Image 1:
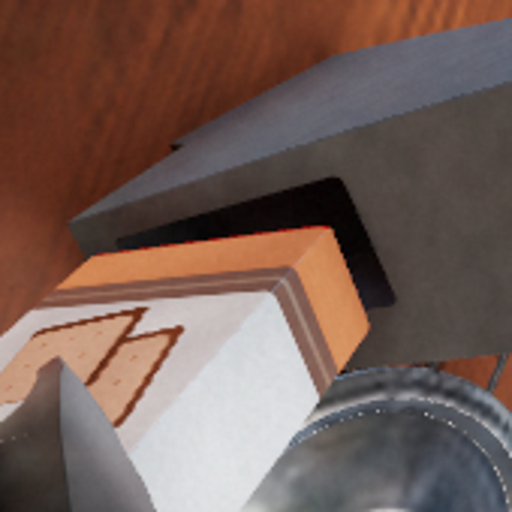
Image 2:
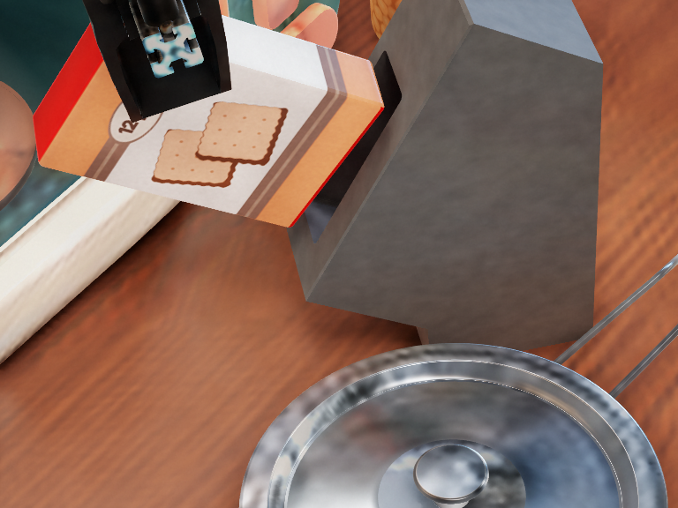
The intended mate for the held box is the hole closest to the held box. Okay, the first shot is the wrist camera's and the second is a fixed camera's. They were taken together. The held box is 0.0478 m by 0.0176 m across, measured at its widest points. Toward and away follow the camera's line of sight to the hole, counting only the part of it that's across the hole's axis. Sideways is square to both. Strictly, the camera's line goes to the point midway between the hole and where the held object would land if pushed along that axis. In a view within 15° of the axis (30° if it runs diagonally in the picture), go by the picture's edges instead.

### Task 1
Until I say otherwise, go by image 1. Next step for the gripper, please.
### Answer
Tilt the held box's rear end 5° toward the top of the picture, pivoting on its leading end. Roll it 7° anticlockwise, as seen from its rear end. Then guide it straight in.
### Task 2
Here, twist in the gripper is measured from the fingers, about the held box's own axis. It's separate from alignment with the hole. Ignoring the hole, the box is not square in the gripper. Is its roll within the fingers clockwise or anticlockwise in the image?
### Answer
Clockwise
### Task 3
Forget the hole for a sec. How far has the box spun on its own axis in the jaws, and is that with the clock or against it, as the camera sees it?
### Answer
9 degrees with the clock
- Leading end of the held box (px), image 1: (223, 286)
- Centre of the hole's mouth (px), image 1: (241, 268)
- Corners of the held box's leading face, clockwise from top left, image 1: (93, 252), (333, 220), (375, 327), (137, 337)
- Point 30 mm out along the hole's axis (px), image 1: (118, 373)
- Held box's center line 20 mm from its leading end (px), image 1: (150, 363)
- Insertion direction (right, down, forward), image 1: [0.58, -0.52, 0.62]
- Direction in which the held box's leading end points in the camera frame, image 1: [0.52, -0.57, 0.64]
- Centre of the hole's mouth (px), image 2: (349, 148)
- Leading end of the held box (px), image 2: (332, 146)
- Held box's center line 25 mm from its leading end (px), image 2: (248, 123)
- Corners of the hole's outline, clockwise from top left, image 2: (385, 48), (402, 97), (314, 246), (300, 195)
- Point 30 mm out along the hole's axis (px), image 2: (244, 120)
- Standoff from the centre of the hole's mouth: 0.5 cm
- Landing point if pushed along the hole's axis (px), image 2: (348, 150)
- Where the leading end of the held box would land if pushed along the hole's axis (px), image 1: (240, 271)
